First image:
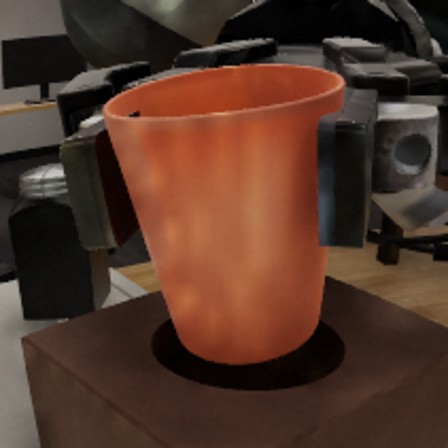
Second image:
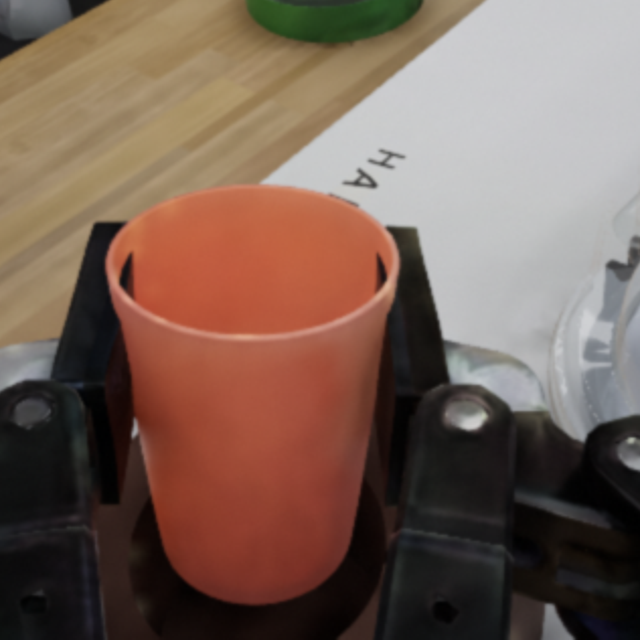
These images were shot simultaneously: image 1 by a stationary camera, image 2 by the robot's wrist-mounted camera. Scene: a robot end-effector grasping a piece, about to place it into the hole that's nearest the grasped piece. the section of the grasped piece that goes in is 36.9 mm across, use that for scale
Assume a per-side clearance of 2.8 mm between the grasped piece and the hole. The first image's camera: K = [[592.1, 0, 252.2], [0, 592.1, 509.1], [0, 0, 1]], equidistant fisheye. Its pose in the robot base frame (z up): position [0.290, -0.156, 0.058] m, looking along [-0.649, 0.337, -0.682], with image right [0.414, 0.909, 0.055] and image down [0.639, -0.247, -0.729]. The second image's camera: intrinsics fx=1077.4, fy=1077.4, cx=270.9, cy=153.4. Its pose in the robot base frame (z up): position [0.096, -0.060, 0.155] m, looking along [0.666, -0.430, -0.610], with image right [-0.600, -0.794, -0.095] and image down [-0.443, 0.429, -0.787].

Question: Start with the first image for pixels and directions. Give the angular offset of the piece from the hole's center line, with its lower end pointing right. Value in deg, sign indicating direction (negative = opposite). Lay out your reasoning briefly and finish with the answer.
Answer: Lower end at (248, 324)
50 mm back along its center line: (223, 96)
If it were straight, that would be at (262, 89)
The difference has a component of 36.6 px left
At about 5.73 px/mm, that's 36.6 / 5.73 = 6.4 mm
Its top leans asin(6.4 / 50) = 7° that way, so its lower end points right
=> 7

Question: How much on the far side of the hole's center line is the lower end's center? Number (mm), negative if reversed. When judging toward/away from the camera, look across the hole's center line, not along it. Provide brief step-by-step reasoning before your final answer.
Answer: The first image: lower end at (248, 324), hole at (248, 340)
The second image: lower end at (257, 532), hole at (256, 541)
Let g be the gap along the axis, d the offset away from the first image's camera, and s the offset to the right in the first image
s ≈ -0.4 mm
In the first image it looks 3.5 mm out along the axis: 0.89 g + 0.45 d = 3.5
In the second image it looks 1.2 mm out along the axis: 0.54 g - 0.84 d - 0.02 s = 1.2
Solving: g = 3.5 mm, d = 0.8 mm
=> 0.8

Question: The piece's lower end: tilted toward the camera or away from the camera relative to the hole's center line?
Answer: Away

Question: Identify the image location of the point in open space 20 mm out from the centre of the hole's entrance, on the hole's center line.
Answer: (254, 253)

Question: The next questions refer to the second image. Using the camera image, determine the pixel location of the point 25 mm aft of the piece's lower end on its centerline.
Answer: (255, 407)

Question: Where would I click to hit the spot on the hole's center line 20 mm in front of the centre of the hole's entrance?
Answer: (242, 466)

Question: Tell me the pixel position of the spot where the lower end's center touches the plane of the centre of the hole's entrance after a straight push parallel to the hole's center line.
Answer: (259, 545)

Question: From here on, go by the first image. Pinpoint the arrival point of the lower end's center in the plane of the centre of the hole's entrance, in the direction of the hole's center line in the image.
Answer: (247, 338)
